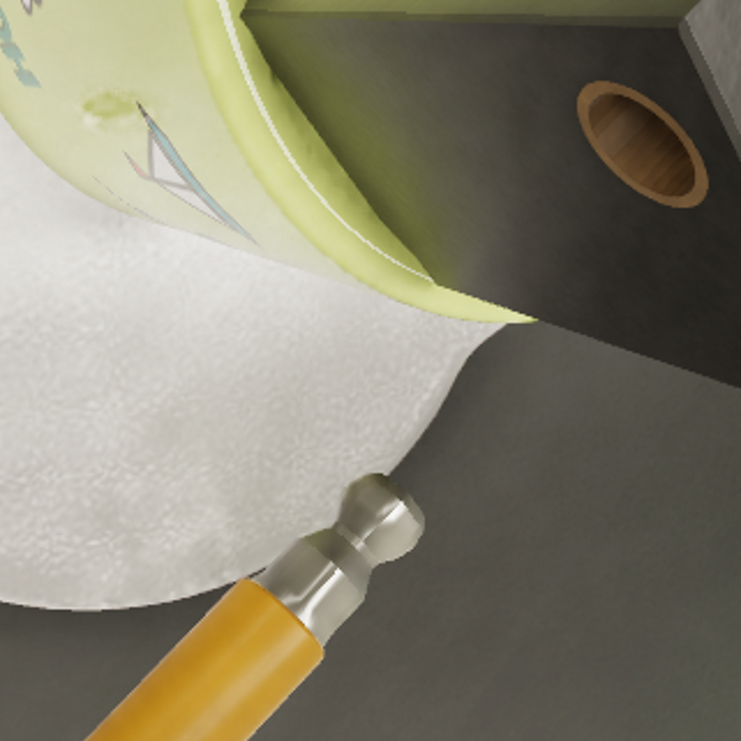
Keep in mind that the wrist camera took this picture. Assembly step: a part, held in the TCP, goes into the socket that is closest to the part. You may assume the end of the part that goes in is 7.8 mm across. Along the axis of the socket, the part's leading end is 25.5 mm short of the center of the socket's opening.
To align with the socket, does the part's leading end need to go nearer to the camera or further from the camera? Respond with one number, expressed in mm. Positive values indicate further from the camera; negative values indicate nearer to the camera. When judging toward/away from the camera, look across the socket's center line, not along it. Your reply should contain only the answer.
-9.1

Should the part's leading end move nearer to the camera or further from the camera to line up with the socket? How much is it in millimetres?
9.1 mm nearer

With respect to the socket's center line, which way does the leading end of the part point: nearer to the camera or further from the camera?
Further
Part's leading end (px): [399, 494]
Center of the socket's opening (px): [640, 146]
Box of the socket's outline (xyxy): [588, 93, 695, 196]
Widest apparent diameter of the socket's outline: 134 px
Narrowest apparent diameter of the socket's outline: 65 px
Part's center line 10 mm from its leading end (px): [300, 599]
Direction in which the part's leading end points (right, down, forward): [0.68, -0.71, 0.17]
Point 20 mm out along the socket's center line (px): [428, 371]
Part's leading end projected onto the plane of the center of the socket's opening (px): [643, 234]
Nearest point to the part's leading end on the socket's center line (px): [368, 434]
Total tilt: 5°
